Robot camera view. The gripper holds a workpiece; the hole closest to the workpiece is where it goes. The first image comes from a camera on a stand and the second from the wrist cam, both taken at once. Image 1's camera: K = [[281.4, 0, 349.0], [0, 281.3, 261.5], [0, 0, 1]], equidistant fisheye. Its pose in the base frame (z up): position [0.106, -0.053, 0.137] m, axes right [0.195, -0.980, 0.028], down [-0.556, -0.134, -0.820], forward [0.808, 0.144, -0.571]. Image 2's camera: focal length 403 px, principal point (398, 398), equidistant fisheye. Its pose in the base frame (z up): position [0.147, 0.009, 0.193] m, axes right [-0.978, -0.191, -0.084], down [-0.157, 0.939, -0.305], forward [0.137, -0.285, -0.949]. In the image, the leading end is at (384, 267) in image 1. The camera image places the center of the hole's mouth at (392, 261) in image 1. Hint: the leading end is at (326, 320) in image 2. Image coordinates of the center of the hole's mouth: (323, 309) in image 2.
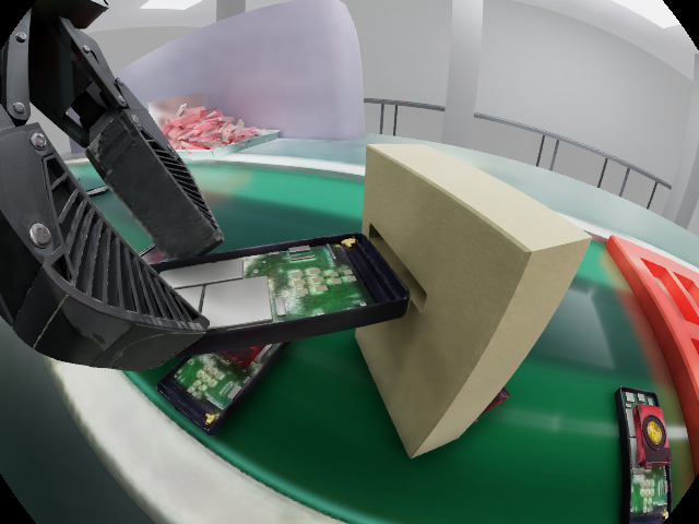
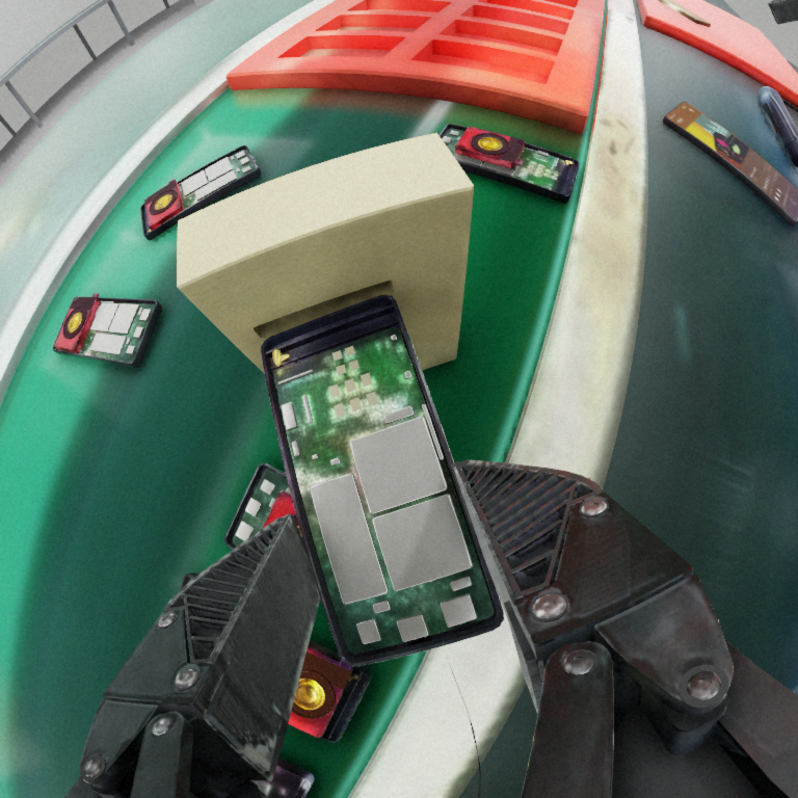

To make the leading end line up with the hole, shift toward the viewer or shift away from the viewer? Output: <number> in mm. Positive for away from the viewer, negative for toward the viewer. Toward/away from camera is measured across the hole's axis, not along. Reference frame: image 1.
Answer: -1.6
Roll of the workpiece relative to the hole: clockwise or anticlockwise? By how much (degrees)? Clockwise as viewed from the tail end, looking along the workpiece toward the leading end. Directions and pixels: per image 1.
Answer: anticlockwise, 3°
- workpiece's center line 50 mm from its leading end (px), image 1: (253, 289)
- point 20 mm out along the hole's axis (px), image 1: (343, 269)
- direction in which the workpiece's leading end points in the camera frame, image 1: [0.95, -0.15, 0.26]
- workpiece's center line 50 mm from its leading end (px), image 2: (365, 457)
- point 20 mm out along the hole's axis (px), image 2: (337, 358)
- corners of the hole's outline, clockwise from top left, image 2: (252, 328), (392, 279), (394, 293), (262, 339)
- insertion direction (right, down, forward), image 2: [-0.30, -0.90, 0.32]
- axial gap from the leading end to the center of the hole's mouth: 3.3 mm
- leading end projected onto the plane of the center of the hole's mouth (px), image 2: (324, 313)
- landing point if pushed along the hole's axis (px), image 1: (391, 266)
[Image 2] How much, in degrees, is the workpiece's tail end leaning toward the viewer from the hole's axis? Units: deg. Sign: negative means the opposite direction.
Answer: 0
